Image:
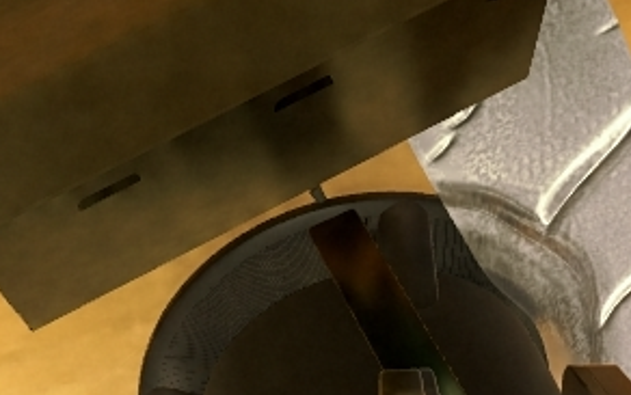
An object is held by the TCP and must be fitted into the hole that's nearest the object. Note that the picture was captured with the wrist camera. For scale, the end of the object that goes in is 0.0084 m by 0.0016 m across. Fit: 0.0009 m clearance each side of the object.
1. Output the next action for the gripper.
Tilt the object's tail end 4° away from the viewer, pivoting on its leading end. Turn it 6° anticlockwise, as seen from its tail end. Shift the object 6 mm to the right and 8 mm toward the viewer. Then push it straight in.
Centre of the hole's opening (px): (304, 92)
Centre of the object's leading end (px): (330, 218)
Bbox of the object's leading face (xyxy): [306, 206, 354, 230]
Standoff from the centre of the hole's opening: 16 mm
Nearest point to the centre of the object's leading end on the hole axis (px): (357, 179)
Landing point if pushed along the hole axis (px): (279, 133)
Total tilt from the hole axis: 4°
